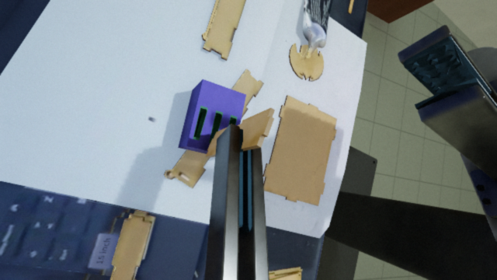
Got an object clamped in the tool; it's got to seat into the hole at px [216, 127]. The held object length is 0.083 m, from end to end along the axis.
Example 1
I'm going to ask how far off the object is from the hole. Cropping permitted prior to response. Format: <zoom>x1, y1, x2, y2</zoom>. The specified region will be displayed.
<zoom>180, 100, 280, 200</zoom>
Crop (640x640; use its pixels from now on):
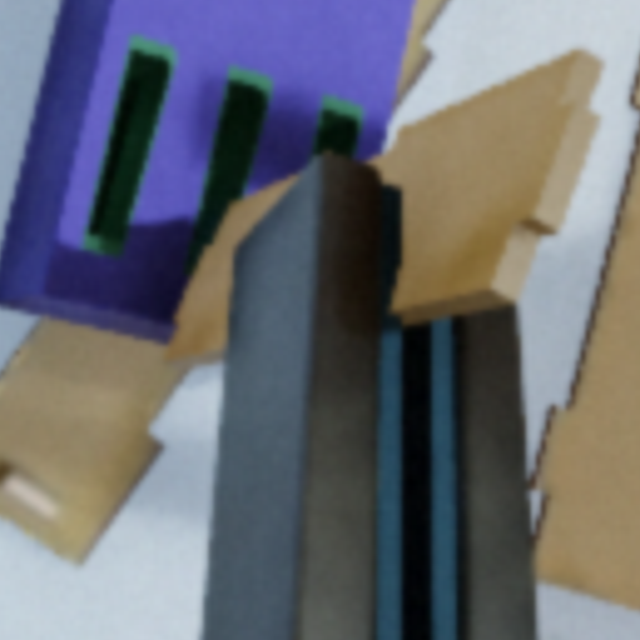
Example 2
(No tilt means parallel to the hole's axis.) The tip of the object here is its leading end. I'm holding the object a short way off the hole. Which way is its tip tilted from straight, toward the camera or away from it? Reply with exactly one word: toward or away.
toward
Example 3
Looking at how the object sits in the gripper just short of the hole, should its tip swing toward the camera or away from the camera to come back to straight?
Its tip should swing 3° away from the camera.
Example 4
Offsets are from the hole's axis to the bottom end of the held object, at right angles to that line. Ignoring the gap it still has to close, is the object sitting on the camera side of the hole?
Yes
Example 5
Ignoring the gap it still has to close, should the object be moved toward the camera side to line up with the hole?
No
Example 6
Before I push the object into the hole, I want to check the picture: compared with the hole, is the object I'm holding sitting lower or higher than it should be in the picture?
lower
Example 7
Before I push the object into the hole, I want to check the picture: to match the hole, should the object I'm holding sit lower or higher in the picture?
higher
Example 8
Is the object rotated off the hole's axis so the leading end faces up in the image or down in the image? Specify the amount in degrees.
down, 3°
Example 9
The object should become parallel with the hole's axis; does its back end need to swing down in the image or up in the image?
down
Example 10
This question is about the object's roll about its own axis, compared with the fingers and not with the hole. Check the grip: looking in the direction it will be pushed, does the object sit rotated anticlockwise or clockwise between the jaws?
It sits rotated clockwise between the jaws.
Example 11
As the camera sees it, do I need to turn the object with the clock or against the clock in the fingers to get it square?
against
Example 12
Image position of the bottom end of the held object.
[198, 288]
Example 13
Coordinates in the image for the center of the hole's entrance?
[229, 174]
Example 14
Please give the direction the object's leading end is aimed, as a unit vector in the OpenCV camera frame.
[-0.46, 0.13, 0.88]
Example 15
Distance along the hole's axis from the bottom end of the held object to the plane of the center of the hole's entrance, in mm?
3 mm
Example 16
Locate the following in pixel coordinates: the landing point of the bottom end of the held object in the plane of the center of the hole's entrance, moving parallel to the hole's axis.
[191, 289]
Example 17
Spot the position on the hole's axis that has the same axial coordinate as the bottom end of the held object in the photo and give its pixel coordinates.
[236, 172]
